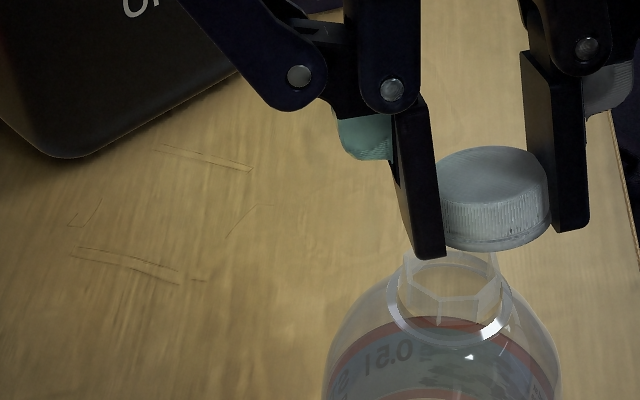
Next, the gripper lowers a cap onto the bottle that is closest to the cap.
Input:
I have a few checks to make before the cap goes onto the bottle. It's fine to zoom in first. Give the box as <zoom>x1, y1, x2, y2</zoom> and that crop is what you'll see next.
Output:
<zoom>350, 110, 600, 360</zoom>
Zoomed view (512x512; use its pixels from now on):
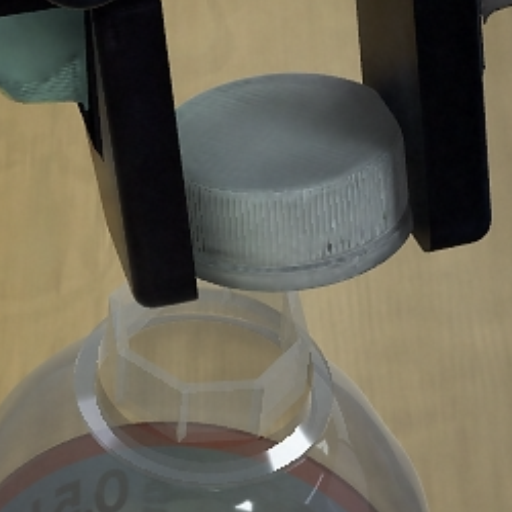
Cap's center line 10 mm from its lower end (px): [278, 146]
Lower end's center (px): [285, 221]
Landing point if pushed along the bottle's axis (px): [278, 279]
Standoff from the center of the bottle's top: 9.3 mm

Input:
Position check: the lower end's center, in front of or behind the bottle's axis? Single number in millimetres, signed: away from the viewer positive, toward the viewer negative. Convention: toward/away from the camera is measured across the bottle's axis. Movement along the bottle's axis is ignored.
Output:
7.6

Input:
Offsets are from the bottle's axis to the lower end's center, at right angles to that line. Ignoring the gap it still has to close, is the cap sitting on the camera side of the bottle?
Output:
No
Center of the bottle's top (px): [208, 318]
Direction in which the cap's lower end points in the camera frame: [0.17, 0.85, 0.49]
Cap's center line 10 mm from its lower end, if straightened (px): [293, 156]

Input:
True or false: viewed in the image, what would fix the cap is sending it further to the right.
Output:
False

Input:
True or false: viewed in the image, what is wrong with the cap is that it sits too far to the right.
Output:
True

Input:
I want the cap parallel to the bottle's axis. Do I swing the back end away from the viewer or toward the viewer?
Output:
Toward

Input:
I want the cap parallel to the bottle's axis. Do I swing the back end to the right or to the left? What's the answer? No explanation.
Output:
Right
